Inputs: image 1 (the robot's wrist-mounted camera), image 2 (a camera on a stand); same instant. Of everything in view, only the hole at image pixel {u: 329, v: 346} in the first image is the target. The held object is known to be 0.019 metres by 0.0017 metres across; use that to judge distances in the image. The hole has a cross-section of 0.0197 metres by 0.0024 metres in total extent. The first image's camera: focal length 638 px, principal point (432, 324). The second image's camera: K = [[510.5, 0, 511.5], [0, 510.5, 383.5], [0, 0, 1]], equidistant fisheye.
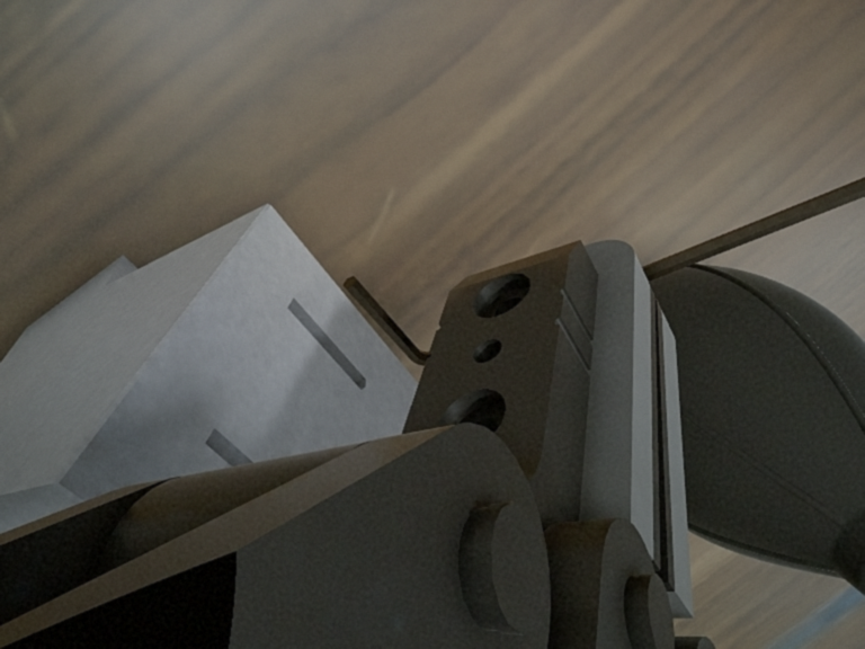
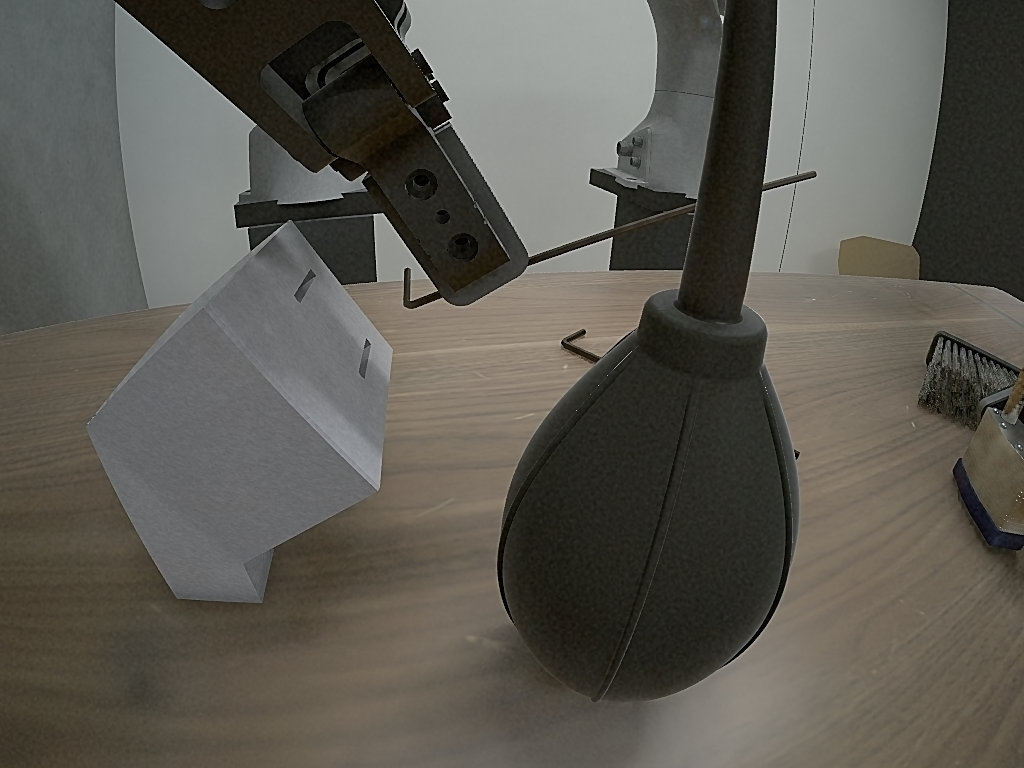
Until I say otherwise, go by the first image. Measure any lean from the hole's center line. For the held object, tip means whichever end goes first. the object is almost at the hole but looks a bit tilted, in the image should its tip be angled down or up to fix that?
its tip should be angled up.
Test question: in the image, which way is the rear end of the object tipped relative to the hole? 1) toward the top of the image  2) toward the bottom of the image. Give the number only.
1
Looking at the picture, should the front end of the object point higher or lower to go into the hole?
higher
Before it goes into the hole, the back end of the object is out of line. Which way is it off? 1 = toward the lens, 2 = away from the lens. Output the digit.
2
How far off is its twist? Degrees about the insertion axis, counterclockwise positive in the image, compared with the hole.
+11
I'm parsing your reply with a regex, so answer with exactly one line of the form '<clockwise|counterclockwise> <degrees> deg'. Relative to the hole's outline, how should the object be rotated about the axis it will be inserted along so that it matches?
clockwise 11 deg
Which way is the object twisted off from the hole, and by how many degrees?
Counterclockwise, 11°
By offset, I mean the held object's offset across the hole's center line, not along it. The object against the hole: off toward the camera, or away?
toward the camera
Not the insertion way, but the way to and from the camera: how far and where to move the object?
10 mm farther from the camera
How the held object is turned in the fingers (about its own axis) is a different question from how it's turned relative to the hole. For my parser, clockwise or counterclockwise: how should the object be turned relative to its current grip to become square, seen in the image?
clockwise
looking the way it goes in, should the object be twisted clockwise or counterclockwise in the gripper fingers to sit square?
clockwise
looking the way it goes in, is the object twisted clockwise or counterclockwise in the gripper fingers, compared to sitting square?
counterclockwise
